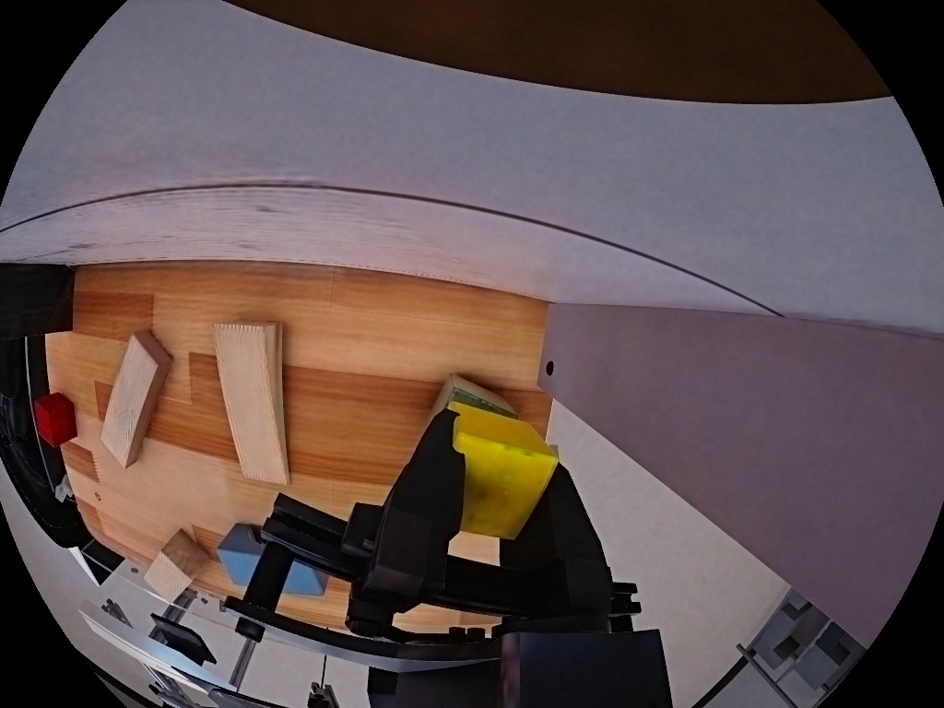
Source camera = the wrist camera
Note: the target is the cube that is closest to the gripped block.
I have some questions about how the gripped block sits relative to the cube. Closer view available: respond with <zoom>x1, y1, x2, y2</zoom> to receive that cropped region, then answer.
<zoom>370, 330, 560, 520</zoom>
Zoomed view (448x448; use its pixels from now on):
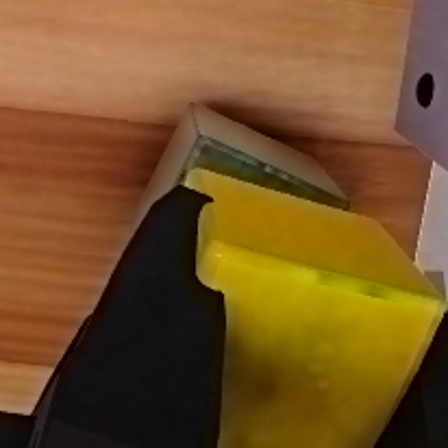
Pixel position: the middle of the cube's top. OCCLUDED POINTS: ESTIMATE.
(241, 243)
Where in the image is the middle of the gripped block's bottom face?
(253, 283)
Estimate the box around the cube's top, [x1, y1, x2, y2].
[126, 133, 356, 341]
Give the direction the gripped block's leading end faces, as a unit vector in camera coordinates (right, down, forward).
[-0.13, -0.15, 0.98]
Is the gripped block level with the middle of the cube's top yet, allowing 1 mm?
No
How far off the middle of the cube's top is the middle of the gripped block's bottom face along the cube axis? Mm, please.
24.1 mm
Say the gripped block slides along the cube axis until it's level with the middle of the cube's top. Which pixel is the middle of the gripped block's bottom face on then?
(233, 224)
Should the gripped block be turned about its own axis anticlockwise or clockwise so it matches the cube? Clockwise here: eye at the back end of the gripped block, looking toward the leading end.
Clockwise
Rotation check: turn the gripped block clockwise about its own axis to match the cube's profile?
Yes
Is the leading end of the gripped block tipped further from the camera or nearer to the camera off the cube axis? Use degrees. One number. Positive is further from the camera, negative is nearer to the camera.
0
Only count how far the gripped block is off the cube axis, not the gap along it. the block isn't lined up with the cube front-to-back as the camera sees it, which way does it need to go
back, away from the camera
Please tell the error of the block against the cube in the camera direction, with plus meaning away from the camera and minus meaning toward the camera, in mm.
-3.9 mm
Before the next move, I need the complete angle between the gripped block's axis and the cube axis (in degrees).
0
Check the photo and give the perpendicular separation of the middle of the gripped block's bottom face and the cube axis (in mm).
3.9
